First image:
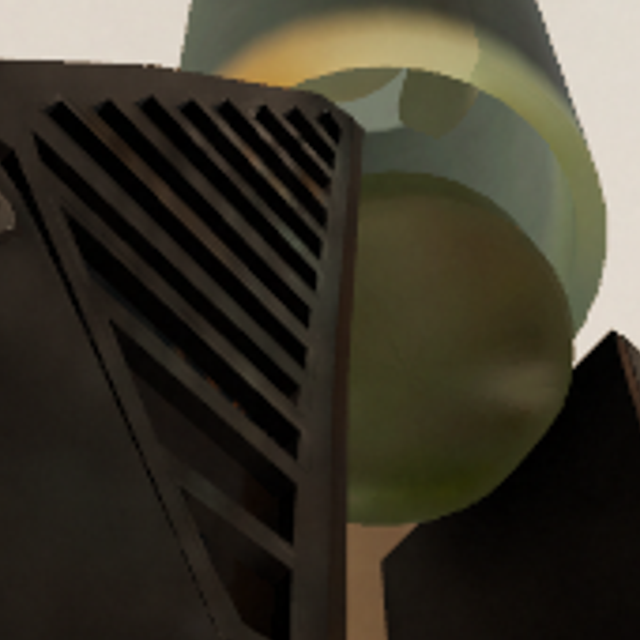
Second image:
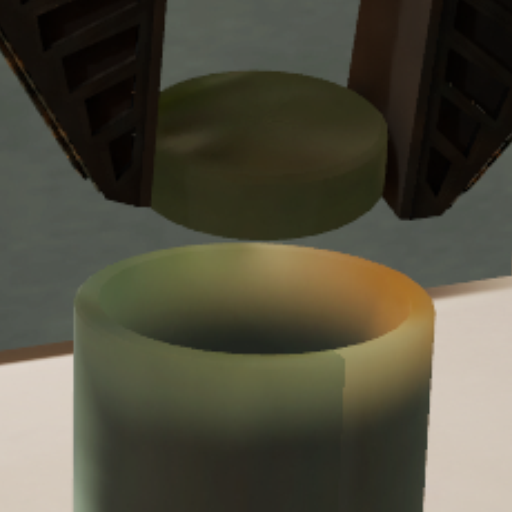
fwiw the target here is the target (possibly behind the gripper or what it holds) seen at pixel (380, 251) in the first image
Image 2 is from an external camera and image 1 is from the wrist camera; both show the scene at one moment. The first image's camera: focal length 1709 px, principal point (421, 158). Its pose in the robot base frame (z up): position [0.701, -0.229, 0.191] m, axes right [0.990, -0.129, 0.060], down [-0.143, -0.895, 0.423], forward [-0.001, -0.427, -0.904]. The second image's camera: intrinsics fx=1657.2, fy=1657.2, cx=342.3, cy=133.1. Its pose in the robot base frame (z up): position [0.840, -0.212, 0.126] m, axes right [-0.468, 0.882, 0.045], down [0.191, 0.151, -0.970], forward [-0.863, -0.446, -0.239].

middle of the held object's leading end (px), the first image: (385, 332)
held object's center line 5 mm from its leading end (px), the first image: (400, 359)
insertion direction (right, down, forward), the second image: [-0.05, 0.97, 0.24]

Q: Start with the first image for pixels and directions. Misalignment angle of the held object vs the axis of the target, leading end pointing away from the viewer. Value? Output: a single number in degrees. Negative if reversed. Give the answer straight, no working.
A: 7

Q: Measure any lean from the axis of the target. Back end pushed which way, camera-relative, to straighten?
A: Away from the camera.
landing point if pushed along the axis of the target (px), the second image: (255, 296)
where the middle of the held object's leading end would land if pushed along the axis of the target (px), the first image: (379, 252)
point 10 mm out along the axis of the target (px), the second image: (259, 206)

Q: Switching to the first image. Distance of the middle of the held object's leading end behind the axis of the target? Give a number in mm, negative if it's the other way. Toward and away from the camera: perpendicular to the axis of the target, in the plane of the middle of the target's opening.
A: 0.1
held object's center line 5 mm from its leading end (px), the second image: (260, 137)
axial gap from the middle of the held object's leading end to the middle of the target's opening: 12.8 mm
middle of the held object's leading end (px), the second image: (259, 180)

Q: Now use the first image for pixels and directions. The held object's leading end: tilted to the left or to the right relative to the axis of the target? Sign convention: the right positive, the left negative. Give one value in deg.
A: -10

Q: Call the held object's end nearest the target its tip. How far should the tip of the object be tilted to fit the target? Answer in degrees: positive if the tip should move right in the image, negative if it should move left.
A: +10°
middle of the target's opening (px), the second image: (255, 296)
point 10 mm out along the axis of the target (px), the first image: (385, 312)
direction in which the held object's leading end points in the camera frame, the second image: [-0.05, 0.90, 0.44]
